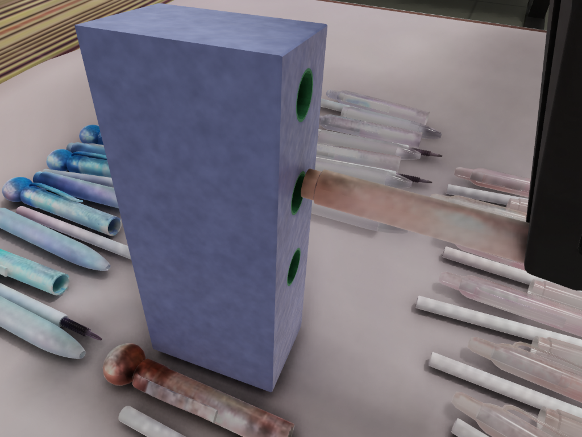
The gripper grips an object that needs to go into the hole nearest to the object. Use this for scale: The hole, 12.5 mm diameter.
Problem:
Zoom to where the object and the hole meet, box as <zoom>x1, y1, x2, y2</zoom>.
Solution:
<zoom>250, 90, 460, 300</zoom>
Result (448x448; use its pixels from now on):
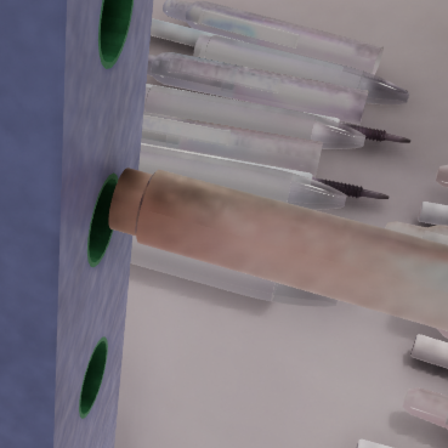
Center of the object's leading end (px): [119, 198]
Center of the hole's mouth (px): [103, 220]
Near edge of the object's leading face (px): [112, 196]
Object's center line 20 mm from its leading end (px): [255, 235]
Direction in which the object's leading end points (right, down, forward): [-0.93, -0.28, 0.25]
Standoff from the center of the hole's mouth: 1.8 mm
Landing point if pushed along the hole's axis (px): [108, 196]
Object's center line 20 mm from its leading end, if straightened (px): [256, 229]

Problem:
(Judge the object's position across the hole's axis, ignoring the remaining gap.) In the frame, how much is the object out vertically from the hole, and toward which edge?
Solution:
3.6 mm, toward the top edge

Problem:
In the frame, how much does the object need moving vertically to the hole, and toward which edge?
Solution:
3.6 mm, toward the bottom edge

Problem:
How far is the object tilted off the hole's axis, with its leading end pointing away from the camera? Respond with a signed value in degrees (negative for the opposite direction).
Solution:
-0.2

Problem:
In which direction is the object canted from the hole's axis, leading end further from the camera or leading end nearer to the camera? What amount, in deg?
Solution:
Nearer, 0.2°

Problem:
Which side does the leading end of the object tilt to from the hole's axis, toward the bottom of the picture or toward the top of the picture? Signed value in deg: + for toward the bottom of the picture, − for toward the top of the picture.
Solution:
-2.4
